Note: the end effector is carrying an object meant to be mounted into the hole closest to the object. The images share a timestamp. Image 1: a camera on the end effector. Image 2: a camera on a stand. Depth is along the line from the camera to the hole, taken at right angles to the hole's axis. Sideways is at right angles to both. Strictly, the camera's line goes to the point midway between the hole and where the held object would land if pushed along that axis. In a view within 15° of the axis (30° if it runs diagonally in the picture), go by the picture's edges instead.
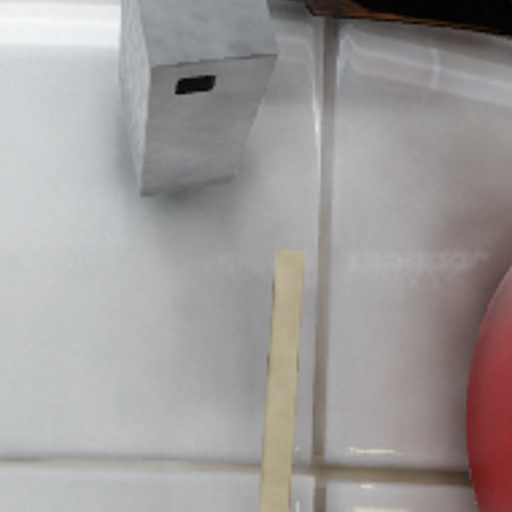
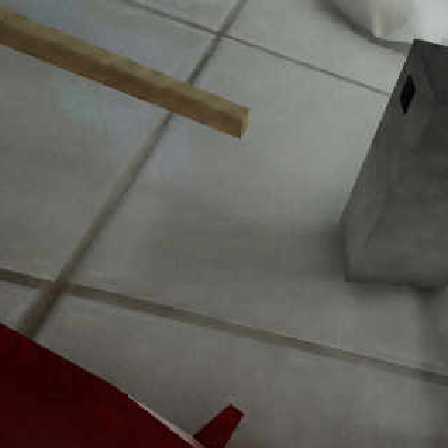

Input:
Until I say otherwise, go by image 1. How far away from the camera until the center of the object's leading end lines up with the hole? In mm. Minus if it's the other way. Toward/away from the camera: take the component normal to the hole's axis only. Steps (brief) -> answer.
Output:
Image 1: leading end at [290, 254], hole at [195, 84]
Image 2: leading end at [245, 124], hole at [407, 94]
Let g be the gap along the axis, d the offset away from image 1's camera, and s the offset to the right in image 1
s ≈ 8.6 mm
In image 1 it looks 28.4 mm out along the axis: 0.88 g + 0.47 d - 0.02 s = 28.4
In image 2 it looks 9.4 mm across the axis (down is positive): 0.95 d + 0.31 s = 9.4
Solving: g = 28.7 mm, d = 7.1 mm
So: -7.1

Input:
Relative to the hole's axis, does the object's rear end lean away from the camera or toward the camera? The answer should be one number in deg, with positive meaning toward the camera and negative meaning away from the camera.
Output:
7

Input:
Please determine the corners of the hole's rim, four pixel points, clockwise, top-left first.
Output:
[177, 79], [217, 74], [212, 90], [174, 95]

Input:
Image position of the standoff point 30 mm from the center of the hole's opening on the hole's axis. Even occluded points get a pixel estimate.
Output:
[232, 263]

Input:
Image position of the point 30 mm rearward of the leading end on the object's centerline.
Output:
[277, 446]

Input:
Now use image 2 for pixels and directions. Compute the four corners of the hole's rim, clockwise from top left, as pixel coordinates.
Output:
[410, 71], [416, 91], [404, 116], [399, 96]

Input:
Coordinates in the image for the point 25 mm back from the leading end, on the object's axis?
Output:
[83, 58]

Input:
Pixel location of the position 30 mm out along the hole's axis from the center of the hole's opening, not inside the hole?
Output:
[240, 58]

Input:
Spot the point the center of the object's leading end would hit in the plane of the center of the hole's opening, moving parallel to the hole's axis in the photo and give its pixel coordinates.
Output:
[406, 151]

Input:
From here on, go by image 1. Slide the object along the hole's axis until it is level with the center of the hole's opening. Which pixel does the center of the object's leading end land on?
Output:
[254, 92]
